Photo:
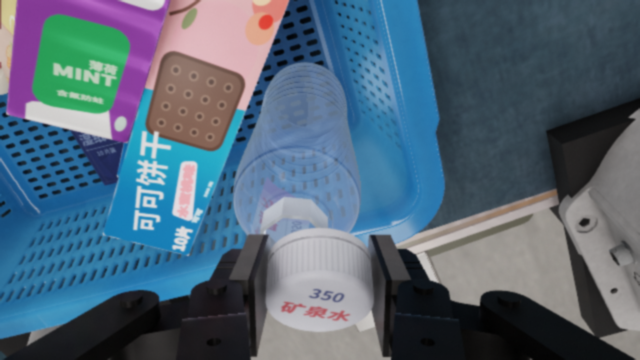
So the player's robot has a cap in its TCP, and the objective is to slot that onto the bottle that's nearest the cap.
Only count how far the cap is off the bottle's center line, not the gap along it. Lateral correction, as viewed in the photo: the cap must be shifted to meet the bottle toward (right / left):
Left

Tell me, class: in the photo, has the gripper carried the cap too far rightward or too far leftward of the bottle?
It has carried it too far rightward.

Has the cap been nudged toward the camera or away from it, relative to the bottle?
Toward it

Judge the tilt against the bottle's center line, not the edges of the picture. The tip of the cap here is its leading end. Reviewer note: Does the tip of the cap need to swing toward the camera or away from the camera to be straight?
The tip needs to swing 17° away from the camera.
